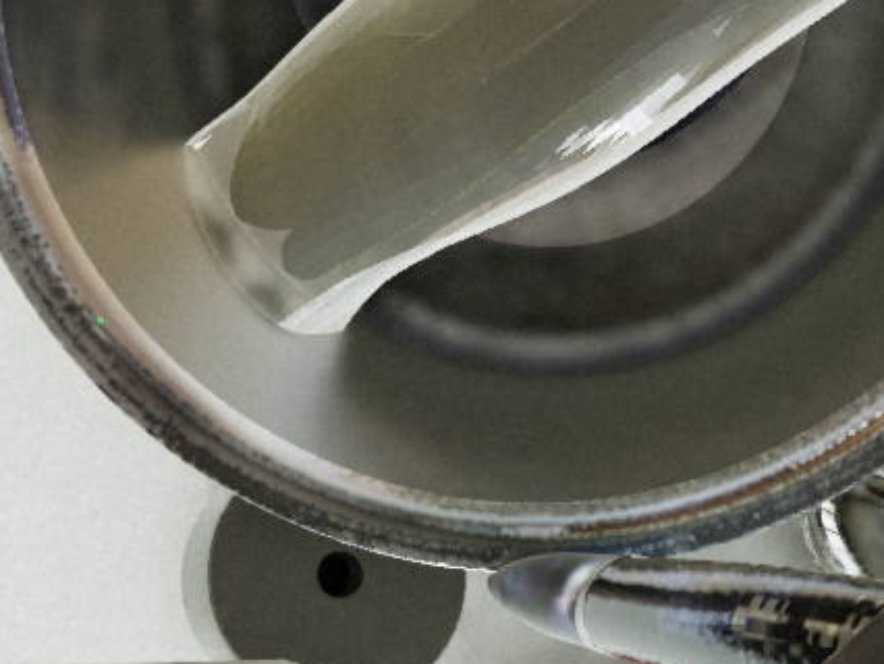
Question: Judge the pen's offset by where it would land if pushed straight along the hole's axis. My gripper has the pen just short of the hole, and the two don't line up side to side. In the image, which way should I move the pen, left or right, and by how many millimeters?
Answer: Left, 5.6 mm

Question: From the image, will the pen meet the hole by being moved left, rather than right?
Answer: Yes

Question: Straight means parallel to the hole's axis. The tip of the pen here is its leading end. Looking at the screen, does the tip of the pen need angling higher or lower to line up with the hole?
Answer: Lower

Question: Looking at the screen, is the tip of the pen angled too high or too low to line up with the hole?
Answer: Too high

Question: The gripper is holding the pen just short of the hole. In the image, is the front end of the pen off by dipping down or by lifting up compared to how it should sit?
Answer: up

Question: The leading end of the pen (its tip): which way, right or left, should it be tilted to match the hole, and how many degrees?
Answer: Left, 2°

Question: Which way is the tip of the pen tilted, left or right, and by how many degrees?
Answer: Right, 2 degrees

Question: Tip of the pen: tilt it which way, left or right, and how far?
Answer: 2° to the left

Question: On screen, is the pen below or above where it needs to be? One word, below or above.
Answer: below
